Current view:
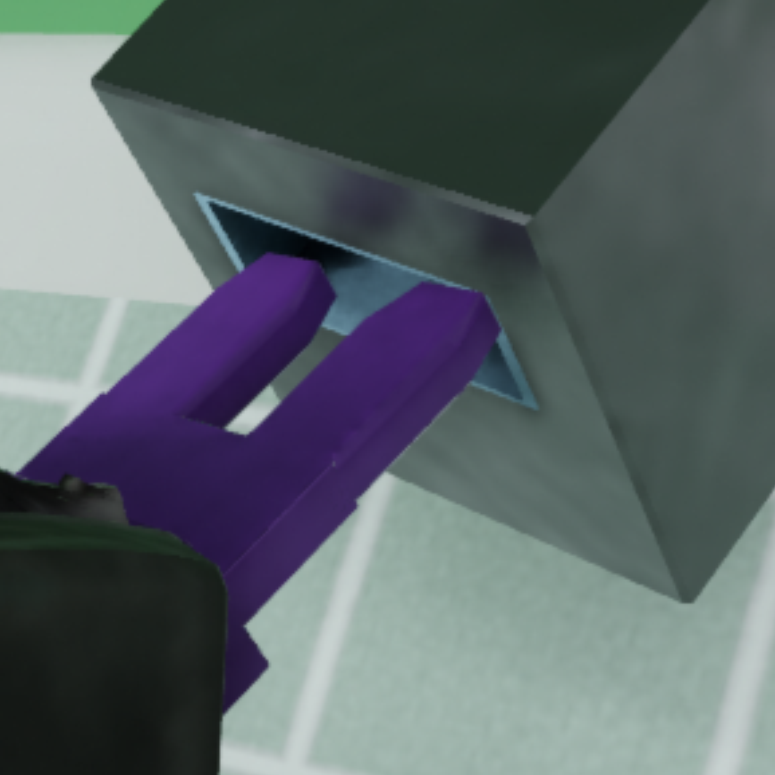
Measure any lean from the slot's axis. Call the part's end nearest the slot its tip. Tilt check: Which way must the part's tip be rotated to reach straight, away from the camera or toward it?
The tip must be rotated 3° toward the camera.

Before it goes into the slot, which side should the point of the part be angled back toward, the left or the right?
It should be angled back toward the left.

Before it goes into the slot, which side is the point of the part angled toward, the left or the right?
It's angled toward the right.

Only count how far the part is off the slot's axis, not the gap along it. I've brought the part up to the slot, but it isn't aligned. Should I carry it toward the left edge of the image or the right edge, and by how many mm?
The left edge, 1 mm

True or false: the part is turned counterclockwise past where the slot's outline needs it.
True

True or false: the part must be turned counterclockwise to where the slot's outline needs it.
False

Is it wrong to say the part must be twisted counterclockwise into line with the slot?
Yes

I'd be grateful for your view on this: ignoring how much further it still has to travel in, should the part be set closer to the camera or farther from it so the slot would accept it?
farther
